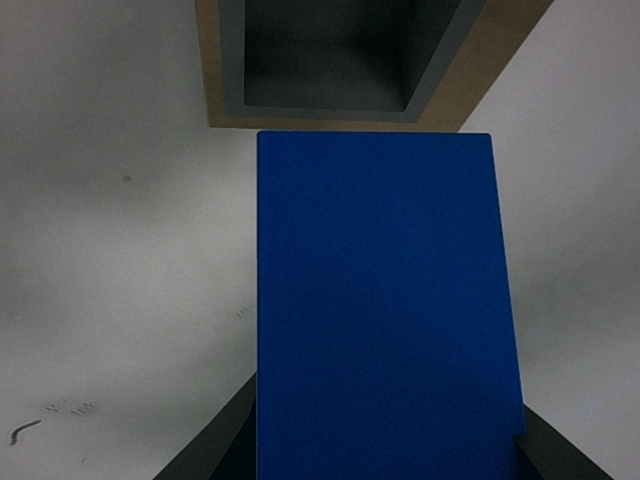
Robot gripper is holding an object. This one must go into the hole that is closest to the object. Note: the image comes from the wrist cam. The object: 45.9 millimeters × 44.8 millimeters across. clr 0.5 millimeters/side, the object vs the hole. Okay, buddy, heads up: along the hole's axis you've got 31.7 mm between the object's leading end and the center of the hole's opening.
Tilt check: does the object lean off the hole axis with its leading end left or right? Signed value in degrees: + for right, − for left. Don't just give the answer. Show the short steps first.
Leading end at (358, 176)
50 mm back along its center line: (369, 407)
If it were straight, that would be at (372, 406)
The difference has a component of 2.8 px left
At about 5.01 px/mm, that's 2.8 / 5.01 = 0.6 mm
Its rear end leans asin(0.6 / 50) = 1° that way, so its leading end points right
Answer: 1

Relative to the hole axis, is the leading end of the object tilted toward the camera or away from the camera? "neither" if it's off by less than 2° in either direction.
Toward

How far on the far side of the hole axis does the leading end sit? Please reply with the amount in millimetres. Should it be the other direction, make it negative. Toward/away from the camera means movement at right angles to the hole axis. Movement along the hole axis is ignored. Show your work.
Leading end at (358, 176), hole at (339, 57)
Gap along the axis ≈ 31.7 mm
Pushed straight in, it lands at (350, 57)
Its miss has a component of 1.2 px away from the camera
Scale that way ≈ 2.56 px/mm
Offset = 1.2 / 2.56 = 0.5 mm
Answer: 0.5

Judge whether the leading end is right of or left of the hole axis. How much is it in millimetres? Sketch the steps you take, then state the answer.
Leading end at (358, 176), hole at (339, 57)
Gap along the axis ≈ 31.7 mm
Pushed straight in, it lands at (350, 57)
Its miss has a component of 11.5 px right
Scale that way ≈ 4.11 px/mm
Offset = 11.5 / 4.11 = 2.8 mm
Answer: 2.8 mm right

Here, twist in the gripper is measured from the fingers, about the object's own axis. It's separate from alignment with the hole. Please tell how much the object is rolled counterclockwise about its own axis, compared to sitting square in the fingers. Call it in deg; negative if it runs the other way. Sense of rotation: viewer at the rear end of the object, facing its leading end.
-11

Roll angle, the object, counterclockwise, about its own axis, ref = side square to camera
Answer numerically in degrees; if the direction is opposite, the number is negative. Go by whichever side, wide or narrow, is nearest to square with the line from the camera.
-10

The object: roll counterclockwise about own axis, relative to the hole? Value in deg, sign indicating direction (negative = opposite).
3

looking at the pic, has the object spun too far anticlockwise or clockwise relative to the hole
anticlockwise

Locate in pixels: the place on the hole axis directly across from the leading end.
(345, 176)
